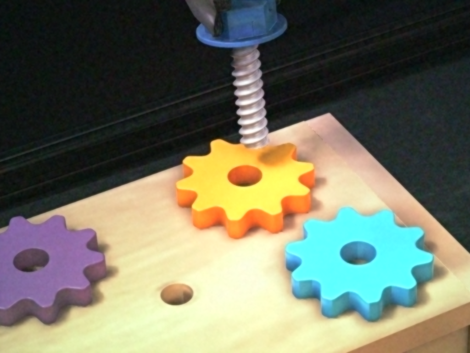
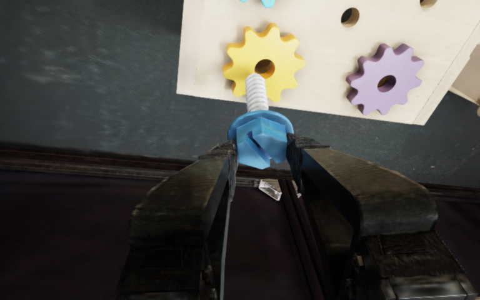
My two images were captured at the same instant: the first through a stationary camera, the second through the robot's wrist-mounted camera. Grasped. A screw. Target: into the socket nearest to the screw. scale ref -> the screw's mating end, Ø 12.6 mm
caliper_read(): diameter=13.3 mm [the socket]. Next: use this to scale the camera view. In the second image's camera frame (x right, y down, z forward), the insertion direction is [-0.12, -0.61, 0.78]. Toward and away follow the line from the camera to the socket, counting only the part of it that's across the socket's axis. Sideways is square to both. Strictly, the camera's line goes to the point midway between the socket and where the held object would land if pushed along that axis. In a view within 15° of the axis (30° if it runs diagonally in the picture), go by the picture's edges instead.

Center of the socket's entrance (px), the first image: (244, 175)
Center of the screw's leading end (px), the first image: (256, 143)
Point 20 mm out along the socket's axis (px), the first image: (242, 133)
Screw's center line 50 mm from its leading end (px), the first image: (241, 21)
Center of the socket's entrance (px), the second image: (264, 69)
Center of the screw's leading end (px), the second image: (253, 80)
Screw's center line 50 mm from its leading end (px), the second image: (259, 139)
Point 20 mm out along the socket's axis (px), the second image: (270, 82)
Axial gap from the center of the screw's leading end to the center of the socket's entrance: 9.6 mm
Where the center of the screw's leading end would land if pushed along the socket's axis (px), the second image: (251, 74)
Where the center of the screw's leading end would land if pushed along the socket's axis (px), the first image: (257, 162)
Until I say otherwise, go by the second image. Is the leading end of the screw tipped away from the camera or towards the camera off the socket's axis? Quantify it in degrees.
Towards, 9°
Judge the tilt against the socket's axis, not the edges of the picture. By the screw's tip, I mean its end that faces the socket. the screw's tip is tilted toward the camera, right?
yes
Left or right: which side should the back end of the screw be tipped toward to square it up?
Right
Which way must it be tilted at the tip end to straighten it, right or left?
left
